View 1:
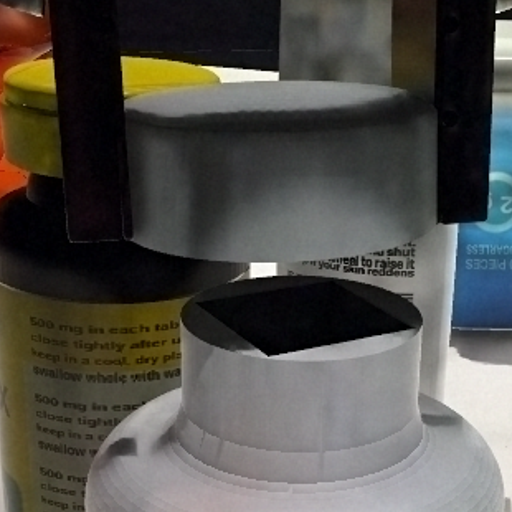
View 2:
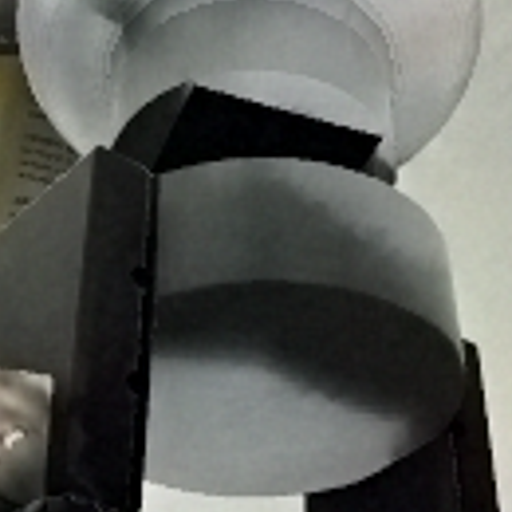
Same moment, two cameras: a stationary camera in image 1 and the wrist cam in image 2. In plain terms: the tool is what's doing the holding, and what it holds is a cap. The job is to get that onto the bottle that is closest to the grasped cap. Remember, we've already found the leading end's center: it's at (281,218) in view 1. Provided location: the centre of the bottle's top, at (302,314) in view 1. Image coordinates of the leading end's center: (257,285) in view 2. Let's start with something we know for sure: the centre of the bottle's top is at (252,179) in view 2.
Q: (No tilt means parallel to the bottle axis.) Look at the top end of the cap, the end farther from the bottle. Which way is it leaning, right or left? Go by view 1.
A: Left

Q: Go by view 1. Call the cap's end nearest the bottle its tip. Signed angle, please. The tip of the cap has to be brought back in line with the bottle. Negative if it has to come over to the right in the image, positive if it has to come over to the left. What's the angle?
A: 3°

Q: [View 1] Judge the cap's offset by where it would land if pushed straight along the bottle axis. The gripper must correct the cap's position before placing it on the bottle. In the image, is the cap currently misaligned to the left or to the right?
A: To the left

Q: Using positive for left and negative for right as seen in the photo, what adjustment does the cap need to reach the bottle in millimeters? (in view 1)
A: -2.9 mm

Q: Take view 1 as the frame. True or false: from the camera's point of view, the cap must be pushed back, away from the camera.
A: False

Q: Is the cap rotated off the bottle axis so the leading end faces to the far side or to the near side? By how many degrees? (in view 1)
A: near side, 2°

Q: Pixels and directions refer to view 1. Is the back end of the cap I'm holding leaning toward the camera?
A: No.
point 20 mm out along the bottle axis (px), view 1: (306,161)
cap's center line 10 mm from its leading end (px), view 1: (278,139)
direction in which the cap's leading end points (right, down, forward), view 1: [0.00, 0.94, 0.34]
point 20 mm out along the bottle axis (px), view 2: (254,323)
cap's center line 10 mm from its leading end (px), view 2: (259,366)
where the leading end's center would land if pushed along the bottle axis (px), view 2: (256,201)
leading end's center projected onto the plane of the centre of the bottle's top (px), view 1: (280,308)
